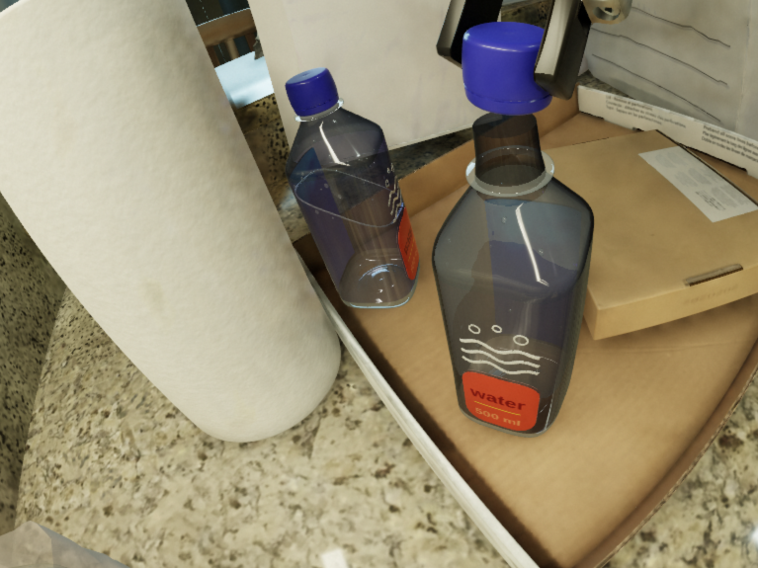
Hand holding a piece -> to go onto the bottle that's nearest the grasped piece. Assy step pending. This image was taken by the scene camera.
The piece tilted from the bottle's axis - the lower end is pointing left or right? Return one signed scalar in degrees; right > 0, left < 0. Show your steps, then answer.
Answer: Lower end at (508, 95)
20 mm back along its center line: (508, 37)
If it were straight, that would be at (499, 37)
The difference has a component of 9.5 px right
At about 3.14 px/mm, that's 9.5 / 3.14 = 3.0 mm
Its top leans asin(3.0 / 20) = 9° that way, so its lower end points left
So: -9
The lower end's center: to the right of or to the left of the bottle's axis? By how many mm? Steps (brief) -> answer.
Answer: Lower end at (508, 95), bottle at (504, 122)
Gap along the axis ≈ 9.8 mm
Pushed straight on, it lands at (512, 122)
Its miss has a component of 8.1 px right
Scale that way ≈ 2.87 px/mm
Offset = 8.1 / 2.87 = 2.8 mm
So: 2.8 mm right
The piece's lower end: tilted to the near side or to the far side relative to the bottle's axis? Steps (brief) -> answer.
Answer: Lower end at (508, 95)
20 mm back along its center line: (508, 37)
If it were straight, that would be at (499, 37)
The difference has a component of 0.8 px to the near side
At about 0.8 px/mm, that's 0.8 / 0.8 = 1.0 mm
Its top leans asin(1.0 / 20) = 3° that way, so its lower end points to the far side
So: Far side
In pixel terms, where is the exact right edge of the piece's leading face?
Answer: (551, 97)
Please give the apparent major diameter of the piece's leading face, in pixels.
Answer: 87
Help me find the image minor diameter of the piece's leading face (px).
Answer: 37
